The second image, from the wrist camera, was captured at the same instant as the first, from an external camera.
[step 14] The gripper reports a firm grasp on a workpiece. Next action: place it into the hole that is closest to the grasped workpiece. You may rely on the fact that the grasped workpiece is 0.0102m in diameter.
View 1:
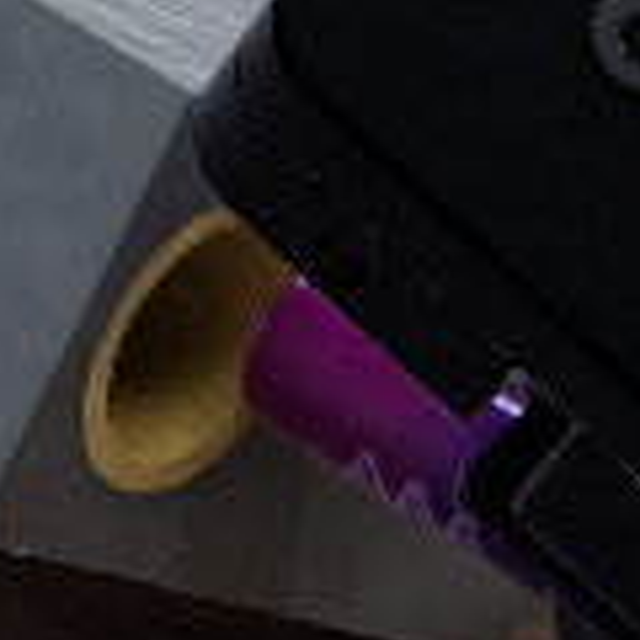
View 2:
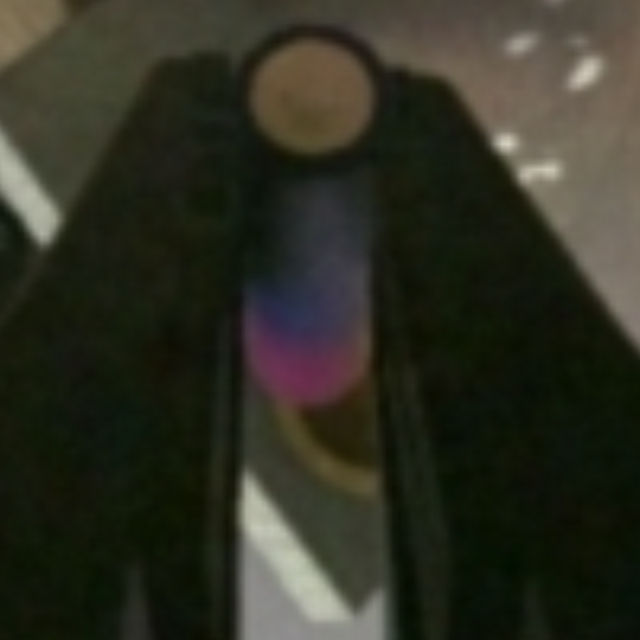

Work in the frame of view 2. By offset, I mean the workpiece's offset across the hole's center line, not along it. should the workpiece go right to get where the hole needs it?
yes

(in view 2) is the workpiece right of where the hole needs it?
no

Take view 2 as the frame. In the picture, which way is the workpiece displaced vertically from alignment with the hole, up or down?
Up

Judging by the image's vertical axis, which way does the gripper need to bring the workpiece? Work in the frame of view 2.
Down

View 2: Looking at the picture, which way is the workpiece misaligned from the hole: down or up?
Up

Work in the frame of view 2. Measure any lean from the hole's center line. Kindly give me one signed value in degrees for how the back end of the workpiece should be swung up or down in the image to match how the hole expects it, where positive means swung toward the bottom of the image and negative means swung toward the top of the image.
+9.3°

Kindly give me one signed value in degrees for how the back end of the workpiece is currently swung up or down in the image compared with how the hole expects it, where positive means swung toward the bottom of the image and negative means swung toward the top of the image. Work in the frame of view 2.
-9.3°

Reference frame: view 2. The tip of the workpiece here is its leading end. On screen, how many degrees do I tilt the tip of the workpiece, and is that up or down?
9.3°, up

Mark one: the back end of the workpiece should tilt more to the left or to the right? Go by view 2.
right

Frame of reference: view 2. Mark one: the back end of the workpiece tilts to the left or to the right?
left

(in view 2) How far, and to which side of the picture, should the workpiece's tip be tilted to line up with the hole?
4.9° to the left
